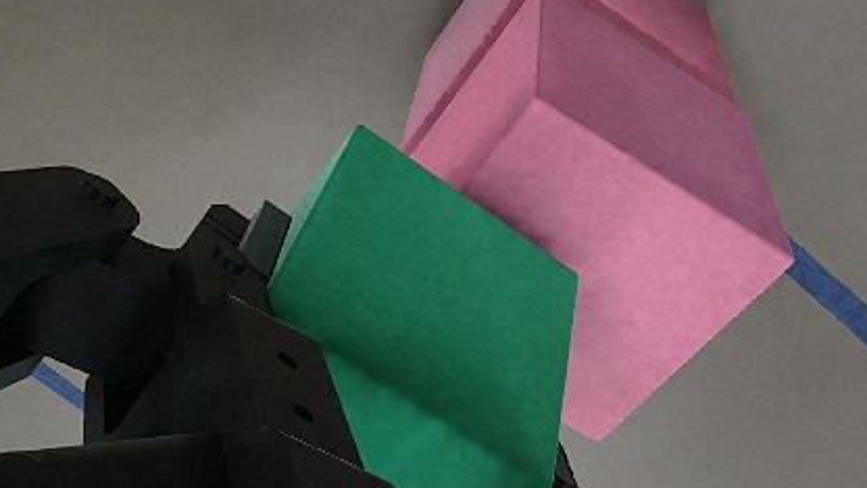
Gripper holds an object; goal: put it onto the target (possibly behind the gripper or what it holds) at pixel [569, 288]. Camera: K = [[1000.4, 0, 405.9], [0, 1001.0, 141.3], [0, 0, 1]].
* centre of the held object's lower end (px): [396, 281]
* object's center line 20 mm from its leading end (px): [369, 354]
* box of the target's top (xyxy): [362, 95, 799, 446]
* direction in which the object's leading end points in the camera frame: [0.22, -0.50, 0.84]
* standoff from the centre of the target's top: 5 mm
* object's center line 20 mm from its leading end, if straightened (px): [379, 353]
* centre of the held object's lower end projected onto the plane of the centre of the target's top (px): [400, 264]
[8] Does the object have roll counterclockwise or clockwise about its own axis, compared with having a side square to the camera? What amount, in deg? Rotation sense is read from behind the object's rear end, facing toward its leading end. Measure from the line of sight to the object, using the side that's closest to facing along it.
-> 17.0° clockwise
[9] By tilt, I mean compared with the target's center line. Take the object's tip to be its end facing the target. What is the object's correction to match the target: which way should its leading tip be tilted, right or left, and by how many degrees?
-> Left, 5.0 degrees
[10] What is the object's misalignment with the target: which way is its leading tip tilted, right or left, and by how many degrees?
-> Right, 5.0 degrees
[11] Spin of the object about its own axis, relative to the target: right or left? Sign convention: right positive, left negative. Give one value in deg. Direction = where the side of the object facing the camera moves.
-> 2.0
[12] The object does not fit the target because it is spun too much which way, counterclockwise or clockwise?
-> clockwise
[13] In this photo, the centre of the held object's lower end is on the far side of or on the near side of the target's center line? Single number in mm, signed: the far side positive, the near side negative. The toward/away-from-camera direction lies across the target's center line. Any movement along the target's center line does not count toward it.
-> -1
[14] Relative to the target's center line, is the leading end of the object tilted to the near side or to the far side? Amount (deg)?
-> 1.4° to the near side
